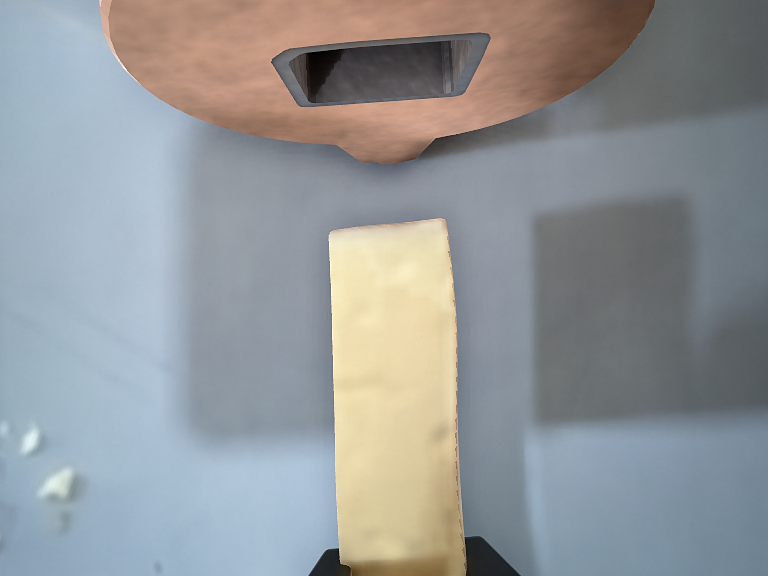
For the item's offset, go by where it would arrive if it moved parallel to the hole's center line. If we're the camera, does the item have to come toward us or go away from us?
toward us
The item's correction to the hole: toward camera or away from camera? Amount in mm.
Toward camera, 10.1 mm.
